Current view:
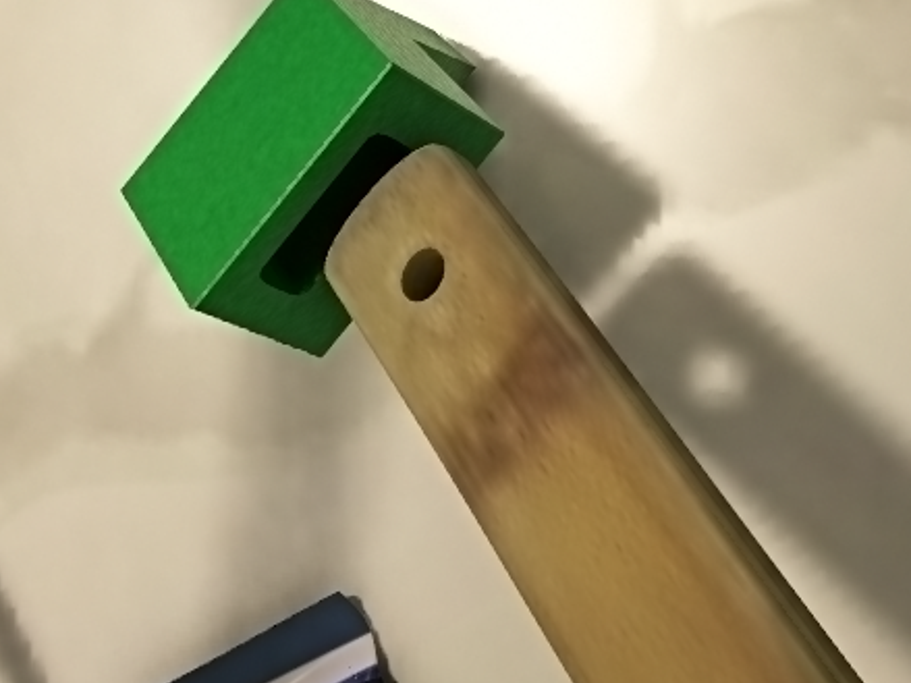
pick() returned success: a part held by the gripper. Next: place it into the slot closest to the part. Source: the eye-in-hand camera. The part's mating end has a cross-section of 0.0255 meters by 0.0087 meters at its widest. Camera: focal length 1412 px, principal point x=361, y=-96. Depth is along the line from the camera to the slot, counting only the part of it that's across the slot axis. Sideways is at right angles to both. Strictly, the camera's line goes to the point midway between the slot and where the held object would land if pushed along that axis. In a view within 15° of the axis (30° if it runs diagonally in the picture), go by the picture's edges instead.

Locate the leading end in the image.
x=383, y=201

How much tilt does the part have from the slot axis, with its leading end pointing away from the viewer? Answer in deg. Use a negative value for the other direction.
5

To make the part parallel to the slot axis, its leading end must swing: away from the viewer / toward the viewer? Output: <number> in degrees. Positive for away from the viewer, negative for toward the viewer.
-5

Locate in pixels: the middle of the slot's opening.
x=338, y=215

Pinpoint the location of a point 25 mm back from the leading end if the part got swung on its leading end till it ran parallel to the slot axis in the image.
x=478, y=317

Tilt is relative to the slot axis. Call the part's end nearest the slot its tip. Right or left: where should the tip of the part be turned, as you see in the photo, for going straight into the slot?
left

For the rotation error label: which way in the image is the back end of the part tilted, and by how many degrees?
Left, 4°

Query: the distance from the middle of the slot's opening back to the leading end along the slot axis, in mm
2.6

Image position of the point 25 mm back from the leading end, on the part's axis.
x=461, y=315

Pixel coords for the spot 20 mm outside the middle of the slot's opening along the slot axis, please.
x=408, y=307

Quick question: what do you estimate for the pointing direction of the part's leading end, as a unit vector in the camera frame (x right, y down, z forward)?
[-0.39, -0.41, 0.82]

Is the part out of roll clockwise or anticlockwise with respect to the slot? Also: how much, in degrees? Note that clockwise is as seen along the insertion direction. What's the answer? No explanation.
0°

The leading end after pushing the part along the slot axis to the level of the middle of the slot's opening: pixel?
x=374, y=191

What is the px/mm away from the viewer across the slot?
4.6

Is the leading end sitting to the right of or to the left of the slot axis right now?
Right
